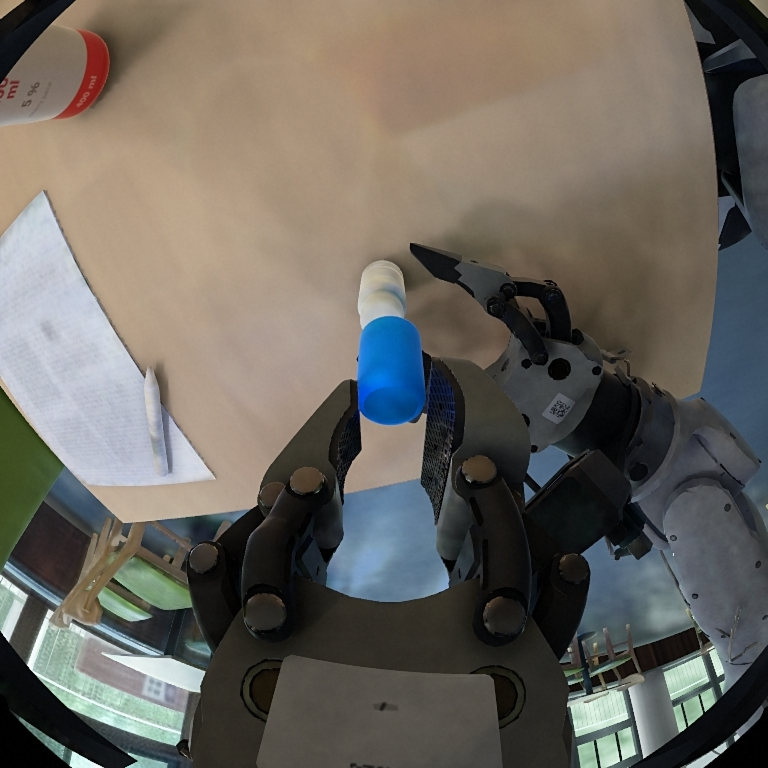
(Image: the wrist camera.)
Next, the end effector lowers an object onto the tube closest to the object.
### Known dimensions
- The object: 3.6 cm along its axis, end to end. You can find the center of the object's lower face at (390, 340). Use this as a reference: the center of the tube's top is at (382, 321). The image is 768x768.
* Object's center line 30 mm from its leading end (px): (390, 393)
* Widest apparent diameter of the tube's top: 45 px
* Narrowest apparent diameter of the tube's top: 40 px
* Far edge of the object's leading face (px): (390, 363)
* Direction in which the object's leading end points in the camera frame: [0.01, -0.69, 0.72]
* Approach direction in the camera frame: [0.00, -0.58, 0.82]
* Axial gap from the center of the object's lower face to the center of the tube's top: 31.8 mm
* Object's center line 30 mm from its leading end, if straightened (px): (391, 383)
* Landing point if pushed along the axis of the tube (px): (388, 308)
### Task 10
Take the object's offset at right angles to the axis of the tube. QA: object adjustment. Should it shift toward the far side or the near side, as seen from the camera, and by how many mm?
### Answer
Far side, 6.5 mm
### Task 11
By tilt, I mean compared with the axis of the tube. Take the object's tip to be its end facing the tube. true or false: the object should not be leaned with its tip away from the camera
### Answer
false
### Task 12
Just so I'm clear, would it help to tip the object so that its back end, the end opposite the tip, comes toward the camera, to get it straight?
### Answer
Yes
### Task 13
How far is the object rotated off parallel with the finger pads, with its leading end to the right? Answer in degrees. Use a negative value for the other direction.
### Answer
-1
